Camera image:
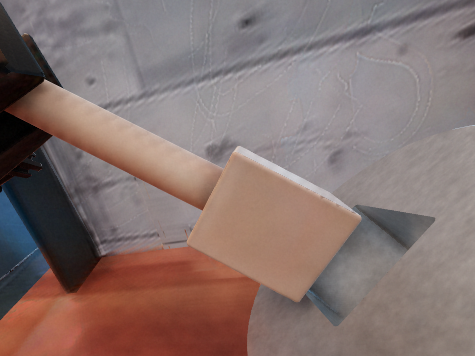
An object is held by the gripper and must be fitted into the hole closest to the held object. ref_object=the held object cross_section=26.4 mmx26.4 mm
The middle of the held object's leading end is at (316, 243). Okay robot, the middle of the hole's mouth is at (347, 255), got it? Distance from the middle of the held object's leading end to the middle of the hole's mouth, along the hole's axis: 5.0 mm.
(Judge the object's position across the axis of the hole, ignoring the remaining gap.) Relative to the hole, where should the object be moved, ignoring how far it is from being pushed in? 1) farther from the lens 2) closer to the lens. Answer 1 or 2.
2
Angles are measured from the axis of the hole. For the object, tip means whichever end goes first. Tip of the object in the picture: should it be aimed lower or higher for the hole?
lower
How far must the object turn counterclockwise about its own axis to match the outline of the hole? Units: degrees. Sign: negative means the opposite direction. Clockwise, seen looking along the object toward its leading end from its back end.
+13
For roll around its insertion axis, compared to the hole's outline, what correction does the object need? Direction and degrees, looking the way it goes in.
Counterclockwise 13°
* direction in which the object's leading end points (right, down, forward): [0.89, 0.46, -0.01]
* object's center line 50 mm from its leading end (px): (160, 162)
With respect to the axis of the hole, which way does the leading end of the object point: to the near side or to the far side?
near side
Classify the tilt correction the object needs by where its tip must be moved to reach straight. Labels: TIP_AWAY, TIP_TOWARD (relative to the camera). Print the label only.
TIP_AWAY
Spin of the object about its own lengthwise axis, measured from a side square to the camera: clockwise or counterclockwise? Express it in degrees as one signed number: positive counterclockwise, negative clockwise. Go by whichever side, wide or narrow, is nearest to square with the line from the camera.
-13
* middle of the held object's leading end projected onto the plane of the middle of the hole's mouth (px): (330, 254)
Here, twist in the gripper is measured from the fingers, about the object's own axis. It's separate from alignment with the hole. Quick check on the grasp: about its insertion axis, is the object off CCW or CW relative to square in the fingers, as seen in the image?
CW
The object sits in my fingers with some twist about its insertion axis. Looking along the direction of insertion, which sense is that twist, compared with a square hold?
Clockwise
